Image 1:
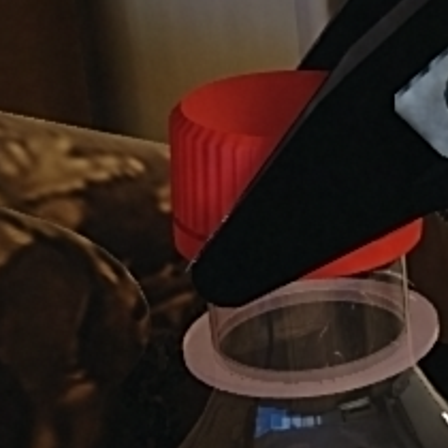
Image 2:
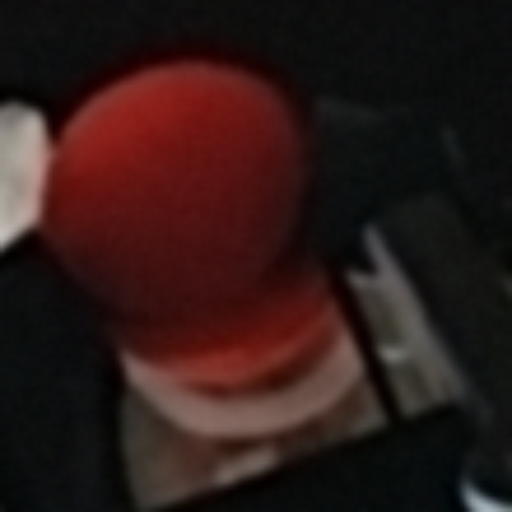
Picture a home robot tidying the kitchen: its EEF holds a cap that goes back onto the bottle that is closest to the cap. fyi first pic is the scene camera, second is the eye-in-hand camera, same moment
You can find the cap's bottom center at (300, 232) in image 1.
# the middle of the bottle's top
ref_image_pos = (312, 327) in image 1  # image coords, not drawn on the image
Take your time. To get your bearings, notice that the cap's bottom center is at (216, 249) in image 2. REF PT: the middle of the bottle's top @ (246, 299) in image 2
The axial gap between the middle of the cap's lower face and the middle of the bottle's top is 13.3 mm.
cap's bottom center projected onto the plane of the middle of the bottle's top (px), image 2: (248, 295)
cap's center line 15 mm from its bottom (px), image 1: (295, 120)
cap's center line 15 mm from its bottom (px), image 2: (178, 196)
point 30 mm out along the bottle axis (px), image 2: (166, 187)
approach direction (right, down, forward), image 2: [0.32, 0.57, 0.76]

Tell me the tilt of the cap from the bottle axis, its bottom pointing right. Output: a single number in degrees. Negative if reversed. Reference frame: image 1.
-3.3

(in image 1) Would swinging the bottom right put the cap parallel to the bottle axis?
yes
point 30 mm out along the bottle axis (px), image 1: (290, 110)

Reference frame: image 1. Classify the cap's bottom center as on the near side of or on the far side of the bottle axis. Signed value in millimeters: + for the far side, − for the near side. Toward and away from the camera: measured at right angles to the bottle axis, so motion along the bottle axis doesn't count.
0
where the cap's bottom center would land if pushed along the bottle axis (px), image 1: (309, 326)

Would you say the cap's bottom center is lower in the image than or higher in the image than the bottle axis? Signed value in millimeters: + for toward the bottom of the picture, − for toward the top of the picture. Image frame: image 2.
0

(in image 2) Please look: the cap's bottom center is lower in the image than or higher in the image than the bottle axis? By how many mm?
0 mm

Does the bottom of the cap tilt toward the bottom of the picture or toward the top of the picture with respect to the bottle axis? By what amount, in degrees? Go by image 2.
up, 2.8 degrees

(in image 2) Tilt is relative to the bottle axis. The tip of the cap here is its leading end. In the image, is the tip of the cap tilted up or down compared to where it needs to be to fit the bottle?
up
